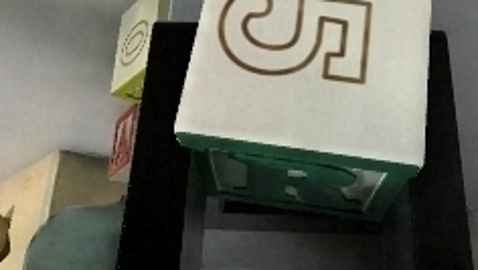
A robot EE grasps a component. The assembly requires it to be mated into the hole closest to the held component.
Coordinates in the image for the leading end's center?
(301, 123)
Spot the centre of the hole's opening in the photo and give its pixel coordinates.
(310, 130)
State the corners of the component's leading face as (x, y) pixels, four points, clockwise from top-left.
(230, 35), (394, 58), (382, 223), (196, 196)
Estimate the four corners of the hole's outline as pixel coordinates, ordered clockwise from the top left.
(229, 51), (391, 57), (400, 219), (217, 213)
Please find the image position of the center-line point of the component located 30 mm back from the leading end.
(312, 39)
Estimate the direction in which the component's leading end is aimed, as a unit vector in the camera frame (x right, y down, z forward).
[-0.03, 0.44, 0.90]
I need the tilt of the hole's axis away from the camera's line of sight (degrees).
21 degrees
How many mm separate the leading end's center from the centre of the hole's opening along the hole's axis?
5.3 mm
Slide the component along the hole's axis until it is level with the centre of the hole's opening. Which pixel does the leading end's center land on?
(299, 134)
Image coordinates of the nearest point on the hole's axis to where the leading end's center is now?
(312, 119)
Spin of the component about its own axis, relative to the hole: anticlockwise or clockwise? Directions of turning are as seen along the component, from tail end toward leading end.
Clockwise
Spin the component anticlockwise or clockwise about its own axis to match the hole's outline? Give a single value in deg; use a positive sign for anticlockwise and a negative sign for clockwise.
7
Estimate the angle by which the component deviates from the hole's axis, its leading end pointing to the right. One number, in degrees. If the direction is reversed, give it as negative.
1
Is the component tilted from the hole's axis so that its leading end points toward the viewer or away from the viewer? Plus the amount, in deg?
Away, 1 degree
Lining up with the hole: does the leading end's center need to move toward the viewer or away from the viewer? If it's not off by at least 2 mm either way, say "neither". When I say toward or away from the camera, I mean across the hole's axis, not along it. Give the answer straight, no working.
neither
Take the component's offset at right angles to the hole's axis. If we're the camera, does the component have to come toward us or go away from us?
away from us
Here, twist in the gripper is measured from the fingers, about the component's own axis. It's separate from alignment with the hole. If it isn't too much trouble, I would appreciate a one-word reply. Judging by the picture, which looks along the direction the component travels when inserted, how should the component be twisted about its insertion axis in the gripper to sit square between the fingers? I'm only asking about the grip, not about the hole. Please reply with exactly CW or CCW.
CCW
